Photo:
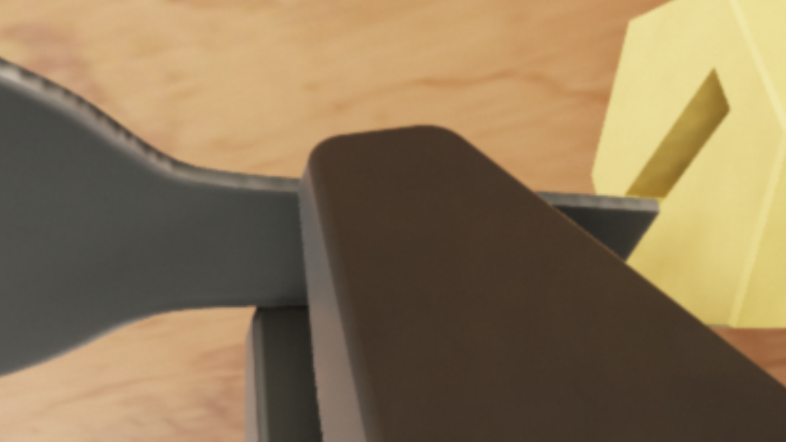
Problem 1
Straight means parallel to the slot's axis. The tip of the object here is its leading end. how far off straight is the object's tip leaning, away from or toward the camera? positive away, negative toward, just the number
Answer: -3°
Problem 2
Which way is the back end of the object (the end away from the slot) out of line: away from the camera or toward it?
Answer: Away from the camera
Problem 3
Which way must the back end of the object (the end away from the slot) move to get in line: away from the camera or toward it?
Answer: Toward it
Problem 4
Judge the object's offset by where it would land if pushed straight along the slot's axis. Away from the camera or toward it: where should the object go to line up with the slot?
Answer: Away from it
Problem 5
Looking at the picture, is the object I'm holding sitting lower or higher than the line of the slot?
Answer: lower
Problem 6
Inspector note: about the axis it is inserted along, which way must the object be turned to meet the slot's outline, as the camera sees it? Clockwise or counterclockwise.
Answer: counterclockwise
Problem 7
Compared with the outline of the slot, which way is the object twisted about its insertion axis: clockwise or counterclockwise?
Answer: It's twisted clockwise.
